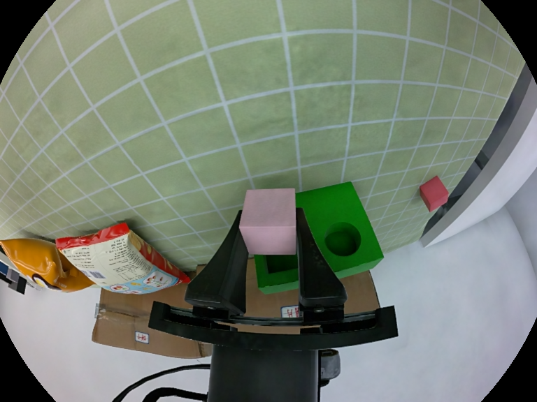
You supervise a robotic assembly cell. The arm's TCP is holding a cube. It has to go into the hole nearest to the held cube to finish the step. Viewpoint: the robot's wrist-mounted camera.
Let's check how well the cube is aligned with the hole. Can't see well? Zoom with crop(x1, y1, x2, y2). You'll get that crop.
crop(210, 190, 330, 310)
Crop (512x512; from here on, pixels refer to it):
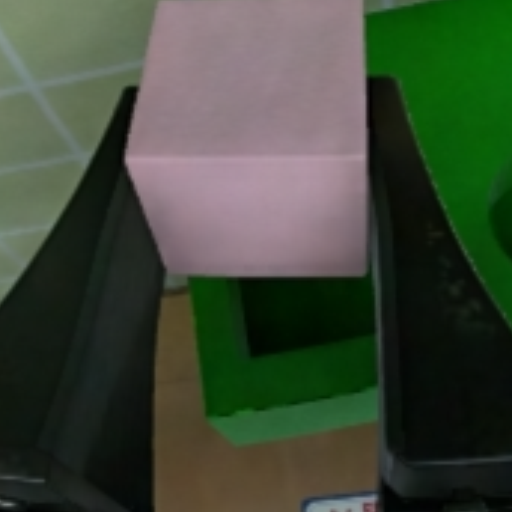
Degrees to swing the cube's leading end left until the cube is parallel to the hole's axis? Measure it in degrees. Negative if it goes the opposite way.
-5
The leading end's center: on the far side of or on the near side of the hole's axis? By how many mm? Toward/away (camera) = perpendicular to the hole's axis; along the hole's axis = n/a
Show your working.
Leading end at x=271, y=196, hole at x=308, y=267
Gap along the axis ≈ 31.9 mm
Pushed straight in, it lands at x=292, y=257
Its miss has a component of 13.6 px to the far side
Scale that way ≈ 4.24 px/mm
Offset = 13.6 / 4.24 = 3.2 mm
So: 3.2 mm to the far side
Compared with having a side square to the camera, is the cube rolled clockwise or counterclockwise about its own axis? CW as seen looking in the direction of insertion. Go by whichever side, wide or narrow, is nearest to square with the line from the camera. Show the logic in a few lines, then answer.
Across its leading end, its midline runs from x=179, y=196 to x=366, y=194
Square to the camera, that would run from x=178, y=210 to x=364, y=180
So it's rolled about 11° clockwise
So: clockwise
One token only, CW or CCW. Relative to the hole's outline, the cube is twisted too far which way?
CW
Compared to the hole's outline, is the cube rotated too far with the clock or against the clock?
with
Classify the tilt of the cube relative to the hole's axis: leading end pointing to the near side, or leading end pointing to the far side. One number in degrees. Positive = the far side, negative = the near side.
-8
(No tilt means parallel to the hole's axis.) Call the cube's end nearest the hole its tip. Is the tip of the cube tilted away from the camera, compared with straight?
No
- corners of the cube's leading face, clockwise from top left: x=189, y=124, x=365, y=121, x=367, y=277, x=167, y=276
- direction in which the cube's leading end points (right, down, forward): [0.11, 0.70, 0.71]
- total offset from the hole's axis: 4.2 mm
